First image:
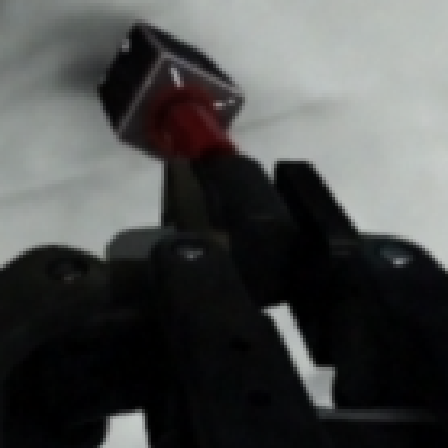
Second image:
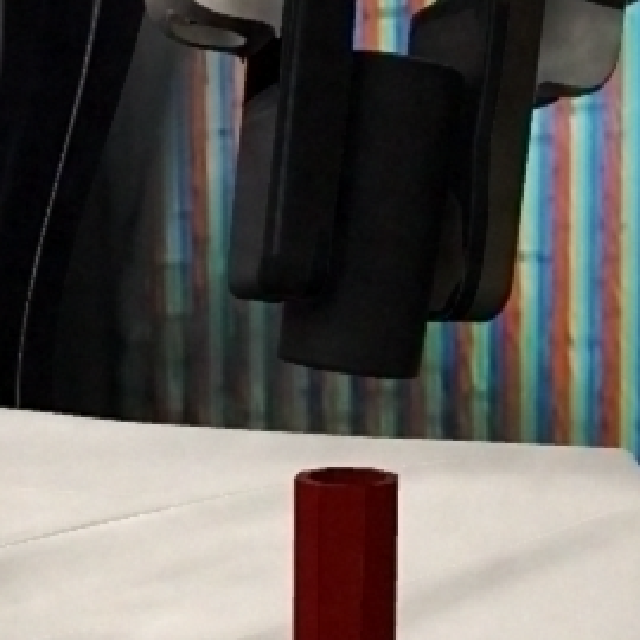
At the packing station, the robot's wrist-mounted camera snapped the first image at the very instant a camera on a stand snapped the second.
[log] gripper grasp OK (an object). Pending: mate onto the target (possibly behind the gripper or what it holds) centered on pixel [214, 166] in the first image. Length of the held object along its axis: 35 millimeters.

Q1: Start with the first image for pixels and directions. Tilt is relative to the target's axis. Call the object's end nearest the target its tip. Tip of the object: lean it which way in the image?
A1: Left
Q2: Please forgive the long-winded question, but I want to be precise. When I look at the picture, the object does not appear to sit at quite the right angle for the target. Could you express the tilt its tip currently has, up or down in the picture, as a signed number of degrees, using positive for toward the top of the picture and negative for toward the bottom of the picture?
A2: -3°
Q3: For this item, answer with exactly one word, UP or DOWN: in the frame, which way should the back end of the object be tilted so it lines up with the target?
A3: DOWN
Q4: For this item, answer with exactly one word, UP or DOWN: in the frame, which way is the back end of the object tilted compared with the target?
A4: UP
